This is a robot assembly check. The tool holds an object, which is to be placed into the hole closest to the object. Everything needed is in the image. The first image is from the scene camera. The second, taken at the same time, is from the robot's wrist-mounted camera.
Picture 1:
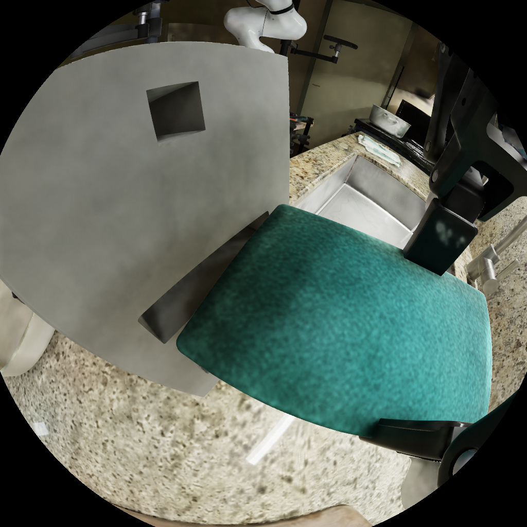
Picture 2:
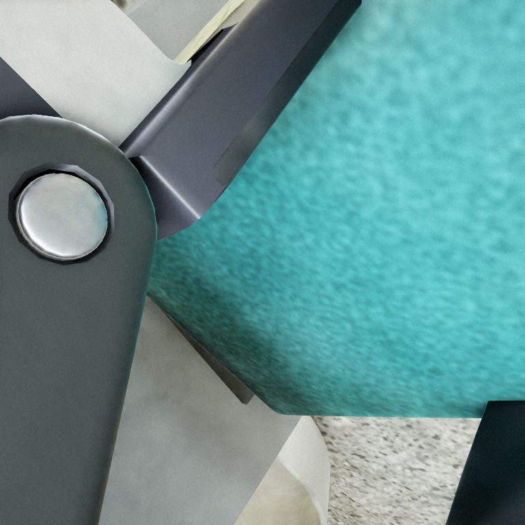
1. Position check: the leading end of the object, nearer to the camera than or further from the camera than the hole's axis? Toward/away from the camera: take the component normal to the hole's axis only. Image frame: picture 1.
nearer
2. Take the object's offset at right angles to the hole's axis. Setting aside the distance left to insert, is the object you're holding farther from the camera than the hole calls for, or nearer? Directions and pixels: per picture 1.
Nearer
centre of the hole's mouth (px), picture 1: (219,268)
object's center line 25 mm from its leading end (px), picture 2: (256,267)
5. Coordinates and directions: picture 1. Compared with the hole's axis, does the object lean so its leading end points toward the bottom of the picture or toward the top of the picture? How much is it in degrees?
6° down
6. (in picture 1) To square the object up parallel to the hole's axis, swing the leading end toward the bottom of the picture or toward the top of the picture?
up
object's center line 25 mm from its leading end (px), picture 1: (302,295)
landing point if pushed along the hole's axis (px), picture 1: (221,257)
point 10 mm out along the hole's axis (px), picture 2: (209,282)
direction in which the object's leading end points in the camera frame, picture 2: [-0.60, 0.20, 0.78]
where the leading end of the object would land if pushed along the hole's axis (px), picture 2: (170,287)
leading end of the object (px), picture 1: (238,268)
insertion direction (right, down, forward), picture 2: [-0.64, 0.00, 0.77]
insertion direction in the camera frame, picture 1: [-0.80, -0.41, 0.43]
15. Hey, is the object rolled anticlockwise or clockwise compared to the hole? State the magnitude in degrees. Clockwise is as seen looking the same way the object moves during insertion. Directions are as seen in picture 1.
3° anticlockwise
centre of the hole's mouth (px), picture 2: (186,281)
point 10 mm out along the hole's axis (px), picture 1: (237,279)
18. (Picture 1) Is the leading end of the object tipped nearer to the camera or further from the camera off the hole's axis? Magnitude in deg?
10° nearer
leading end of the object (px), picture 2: (191,288)
